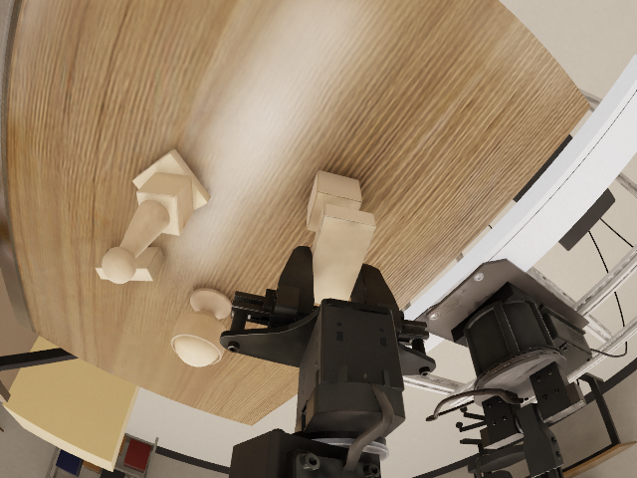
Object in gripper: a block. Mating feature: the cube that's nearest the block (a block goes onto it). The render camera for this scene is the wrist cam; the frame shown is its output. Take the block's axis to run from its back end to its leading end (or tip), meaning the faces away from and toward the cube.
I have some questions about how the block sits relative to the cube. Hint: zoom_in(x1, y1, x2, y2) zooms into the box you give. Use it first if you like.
zoom_in(250, 120, 440, 310)
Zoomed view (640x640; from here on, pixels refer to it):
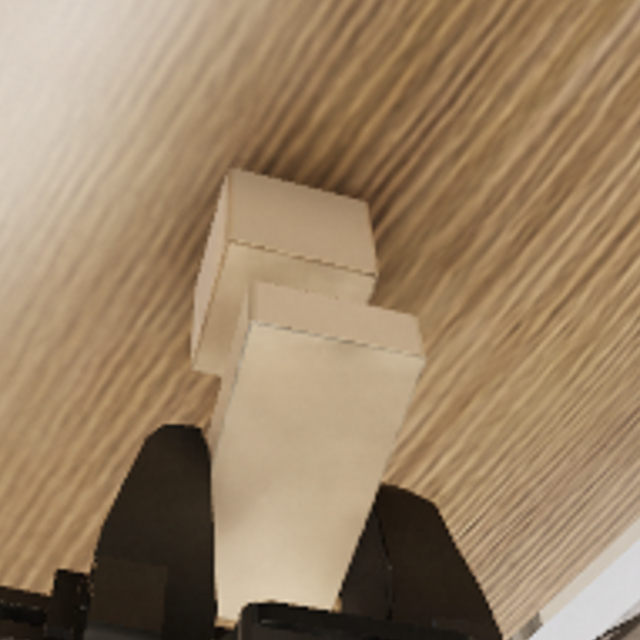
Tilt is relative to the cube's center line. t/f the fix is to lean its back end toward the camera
false
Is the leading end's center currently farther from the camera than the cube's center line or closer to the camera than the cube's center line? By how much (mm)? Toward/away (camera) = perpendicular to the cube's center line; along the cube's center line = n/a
9.7 mm farther
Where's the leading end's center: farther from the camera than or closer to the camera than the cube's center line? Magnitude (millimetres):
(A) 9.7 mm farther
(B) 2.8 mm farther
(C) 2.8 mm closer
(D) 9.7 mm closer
A
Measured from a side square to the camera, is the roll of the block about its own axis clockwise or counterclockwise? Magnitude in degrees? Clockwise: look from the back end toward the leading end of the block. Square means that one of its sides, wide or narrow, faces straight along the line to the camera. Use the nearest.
18° clockwise
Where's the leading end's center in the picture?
(287, 447)
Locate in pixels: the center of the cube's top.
(282, 324)
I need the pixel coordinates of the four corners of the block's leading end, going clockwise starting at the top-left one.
(249, 277), (418, 315), (318, 586), (173, 560)
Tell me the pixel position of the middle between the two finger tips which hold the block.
(276, 496)
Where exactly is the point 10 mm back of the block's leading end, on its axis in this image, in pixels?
(289, 481)
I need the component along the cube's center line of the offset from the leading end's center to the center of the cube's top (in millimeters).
24.1
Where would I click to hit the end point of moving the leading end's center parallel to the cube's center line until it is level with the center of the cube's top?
(286, 367)
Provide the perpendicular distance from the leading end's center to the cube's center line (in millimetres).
9.7
